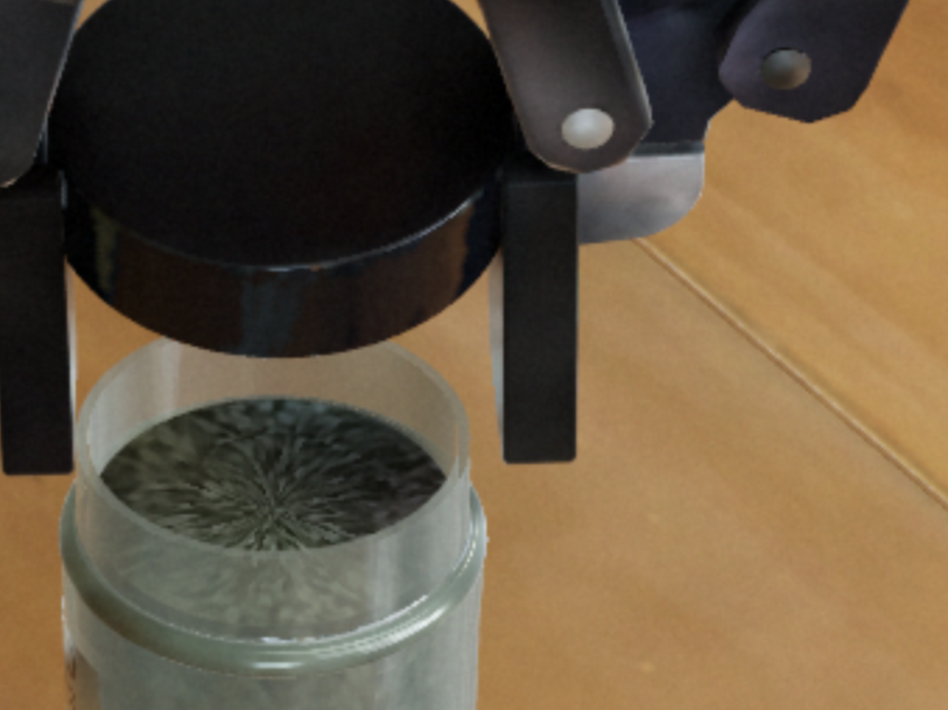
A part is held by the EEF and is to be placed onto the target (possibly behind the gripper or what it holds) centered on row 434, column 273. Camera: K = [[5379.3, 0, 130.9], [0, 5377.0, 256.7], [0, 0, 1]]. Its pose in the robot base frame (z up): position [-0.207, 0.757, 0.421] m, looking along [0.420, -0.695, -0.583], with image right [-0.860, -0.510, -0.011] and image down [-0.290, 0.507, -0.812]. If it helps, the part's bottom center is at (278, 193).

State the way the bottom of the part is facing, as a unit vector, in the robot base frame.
[0.08, -0.14, -0.99]
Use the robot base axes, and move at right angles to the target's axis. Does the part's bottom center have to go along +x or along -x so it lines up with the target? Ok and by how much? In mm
4 mm +x
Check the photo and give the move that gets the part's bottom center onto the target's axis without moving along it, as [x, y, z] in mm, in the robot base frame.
[3.7, -5.9, 0.0]
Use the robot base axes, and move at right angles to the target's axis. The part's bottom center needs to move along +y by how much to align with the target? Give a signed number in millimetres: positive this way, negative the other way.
-6
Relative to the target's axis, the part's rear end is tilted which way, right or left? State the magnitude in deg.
0°
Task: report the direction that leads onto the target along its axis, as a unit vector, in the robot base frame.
[0.00, 0.00, -1.00]
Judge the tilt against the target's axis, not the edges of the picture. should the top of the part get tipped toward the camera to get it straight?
no
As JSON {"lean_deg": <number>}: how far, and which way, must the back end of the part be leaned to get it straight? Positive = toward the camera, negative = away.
{"lean_deg": -9}
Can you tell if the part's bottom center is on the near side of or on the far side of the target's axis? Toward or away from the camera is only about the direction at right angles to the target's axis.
Near side
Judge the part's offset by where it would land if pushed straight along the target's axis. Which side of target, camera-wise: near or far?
Near.
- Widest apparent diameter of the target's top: 395 px
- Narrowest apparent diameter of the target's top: 239 px
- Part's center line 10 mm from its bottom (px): (279, 118)
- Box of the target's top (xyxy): [77, 317, 471, 557]
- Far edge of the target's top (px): (274, 316)
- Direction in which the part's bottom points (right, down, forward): [0.02, 0.71, 0.71]
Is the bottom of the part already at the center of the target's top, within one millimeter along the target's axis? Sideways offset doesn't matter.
No
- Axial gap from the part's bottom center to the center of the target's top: 35 mm
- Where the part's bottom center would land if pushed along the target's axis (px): (277, 476)
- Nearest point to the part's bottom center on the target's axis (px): (275, 152)
